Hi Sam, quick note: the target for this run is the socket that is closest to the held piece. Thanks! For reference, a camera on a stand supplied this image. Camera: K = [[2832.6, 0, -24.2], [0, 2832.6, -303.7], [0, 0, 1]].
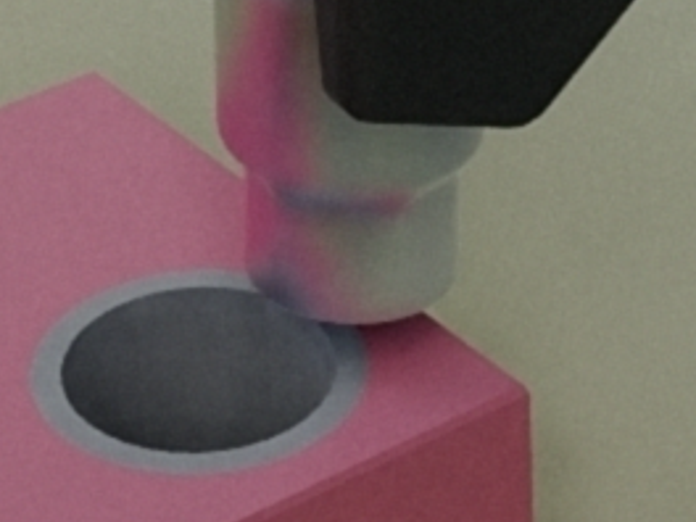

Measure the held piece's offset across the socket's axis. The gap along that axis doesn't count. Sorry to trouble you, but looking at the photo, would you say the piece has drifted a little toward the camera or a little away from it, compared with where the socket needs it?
away

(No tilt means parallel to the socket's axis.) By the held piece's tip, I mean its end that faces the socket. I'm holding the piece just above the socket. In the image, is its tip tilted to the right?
No

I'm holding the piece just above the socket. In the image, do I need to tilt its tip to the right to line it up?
Yes

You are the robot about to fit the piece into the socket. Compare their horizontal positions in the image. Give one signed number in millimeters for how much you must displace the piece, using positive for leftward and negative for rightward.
+10.5 mm
